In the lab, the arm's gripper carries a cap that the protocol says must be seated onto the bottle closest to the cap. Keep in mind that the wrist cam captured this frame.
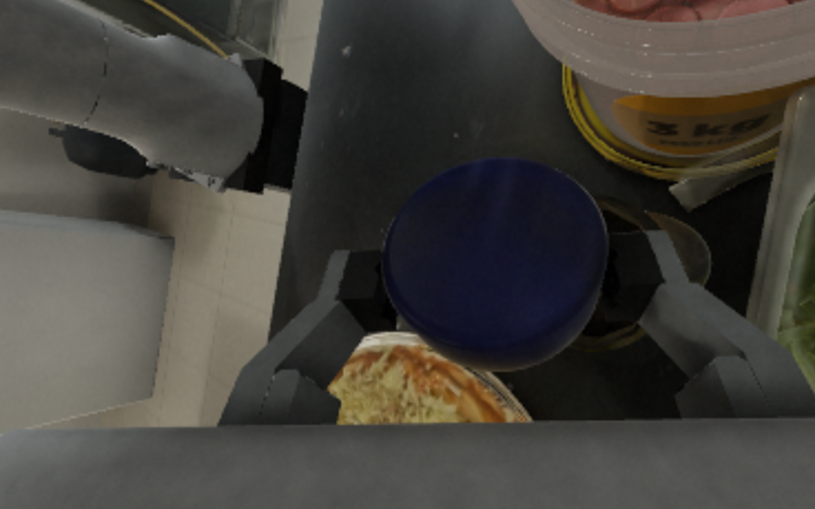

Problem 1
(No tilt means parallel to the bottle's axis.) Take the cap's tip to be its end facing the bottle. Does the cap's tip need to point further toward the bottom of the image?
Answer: No
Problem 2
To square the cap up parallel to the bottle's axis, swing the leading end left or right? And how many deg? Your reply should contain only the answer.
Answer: Right, 13°
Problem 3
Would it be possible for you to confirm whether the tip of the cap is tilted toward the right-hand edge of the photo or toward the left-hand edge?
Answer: It is tilted toward the left-hand edge.
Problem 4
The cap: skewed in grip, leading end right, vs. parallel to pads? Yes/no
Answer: Yes
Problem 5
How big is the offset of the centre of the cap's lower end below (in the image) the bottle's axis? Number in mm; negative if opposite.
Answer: 1
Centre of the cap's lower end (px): [497, 273]
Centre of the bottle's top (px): [577, 271]
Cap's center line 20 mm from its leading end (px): [487, 235]
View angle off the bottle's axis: 10°
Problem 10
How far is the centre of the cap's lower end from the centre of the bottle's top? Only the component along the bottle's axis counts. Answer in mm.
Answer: Can't tell exactly when looking along the axis: about 21 to 34 mm. A look from the side would help.
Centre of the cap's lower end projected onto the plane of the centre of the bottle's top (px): [523, 274]
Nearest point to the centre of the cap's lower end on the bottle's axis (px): [561, 269]
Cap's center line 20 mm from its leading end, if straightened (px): [465, 272]
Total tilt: 31°
